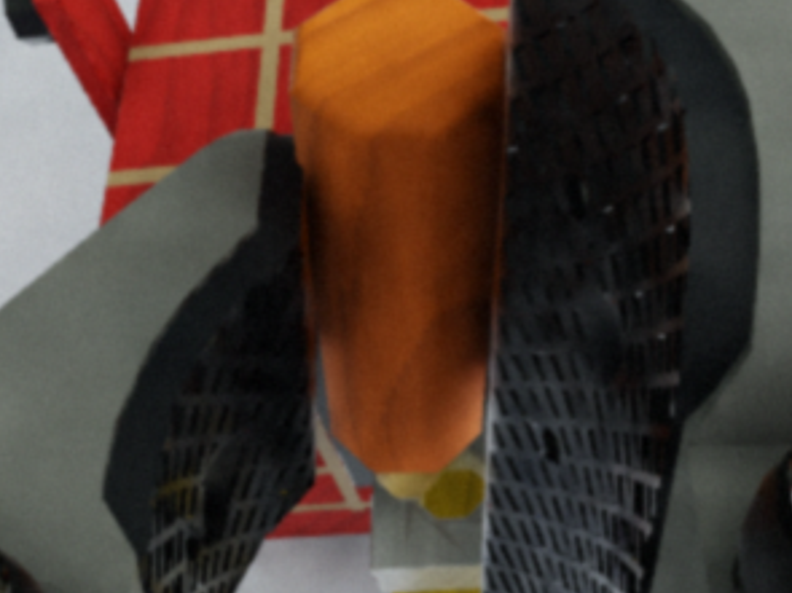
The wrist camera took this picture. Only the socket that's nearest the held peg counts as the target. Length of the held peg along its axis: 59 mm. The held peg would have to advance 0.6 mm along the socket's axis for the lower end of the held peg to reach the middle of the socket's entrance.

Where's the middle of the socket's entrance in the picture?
(450, 479)
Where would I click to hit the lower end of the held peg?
(407, 486)
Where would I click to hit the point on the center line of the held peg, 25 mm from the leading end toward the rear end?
(405, 352)
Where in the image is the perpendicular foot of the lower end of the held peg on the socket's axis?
(449, 477)
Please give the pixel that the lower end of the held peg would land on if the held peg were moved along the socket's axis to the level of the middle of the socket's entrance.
(408, 488)
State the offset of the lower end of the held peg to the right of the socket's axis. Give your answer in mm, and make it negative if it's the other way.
-4.2
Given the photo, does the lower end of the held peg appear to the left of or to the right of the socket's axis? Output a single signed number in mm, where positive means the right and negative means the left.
-4.2
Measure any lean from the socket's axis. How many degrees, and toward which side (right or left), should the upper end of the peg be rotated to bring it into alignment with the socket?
10° to the left
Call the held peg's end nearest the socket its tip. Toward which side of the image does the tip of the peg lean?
Left
